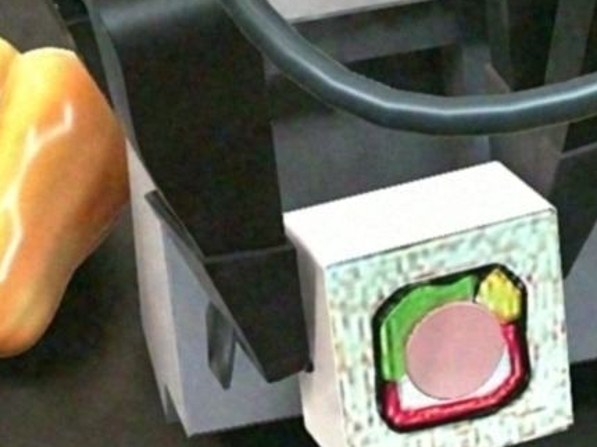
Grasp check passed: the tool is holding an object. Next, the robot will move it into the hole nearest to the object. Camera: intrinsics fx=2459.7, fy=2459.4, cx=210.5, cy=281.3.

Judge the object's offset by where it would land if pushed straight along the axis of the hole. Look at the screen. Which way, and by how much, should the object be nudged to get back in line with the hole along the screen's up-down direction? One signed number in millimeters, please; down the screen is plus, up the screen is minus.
-9.3 mm

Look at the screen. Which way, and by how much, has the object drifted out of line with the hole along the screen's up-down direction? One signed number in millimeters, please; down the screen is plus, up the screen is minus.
+9.3 mm

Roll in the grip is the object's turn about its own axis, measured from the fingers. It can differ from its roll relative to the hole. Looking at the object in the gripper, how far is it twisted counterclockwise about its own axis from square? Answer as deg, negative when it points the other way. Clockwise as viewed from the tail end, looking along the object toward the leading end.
-1.6

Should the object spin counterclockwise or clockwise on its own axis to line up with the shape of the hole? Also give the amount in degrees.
1.3 degrees clockwise

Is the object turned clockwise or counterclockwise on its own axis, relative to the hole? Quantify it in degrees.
1.3 degrees counterclockwise

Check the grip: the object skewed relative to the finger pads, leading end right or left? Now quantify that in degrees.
2.1 degrees right

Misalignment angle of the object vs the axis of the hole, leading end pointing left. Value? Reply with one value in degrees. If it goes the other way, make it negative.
6.1

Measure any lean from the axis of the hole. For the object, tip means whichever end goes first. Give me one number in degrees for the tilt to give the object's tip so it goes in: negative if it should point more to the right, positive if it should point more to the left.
-6.1°

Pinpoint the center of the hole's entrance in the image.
(355, 176)

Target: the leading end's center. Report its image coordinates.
(400, 295)

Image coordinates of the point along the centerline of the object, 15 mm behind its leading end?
(436, 332)

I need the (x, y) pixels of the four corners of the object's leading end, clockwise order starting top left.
(275, 213), (498, 158), (517, 372), (304, 430)

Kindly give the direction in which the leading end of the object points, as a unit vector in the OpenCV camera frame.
[-0.29, -0.37, 0.88]

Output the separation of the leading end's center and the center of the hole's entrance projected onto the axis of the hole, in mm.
29.0

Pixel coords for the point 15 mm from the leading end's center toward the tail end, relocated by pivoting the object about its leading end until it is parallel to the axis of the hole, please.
(426, 333)

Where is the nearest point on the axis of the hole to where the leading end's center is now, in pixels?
(401, 240)

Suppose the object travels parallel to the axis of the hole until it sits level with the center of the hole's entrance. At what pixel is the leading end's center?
(355, 228)
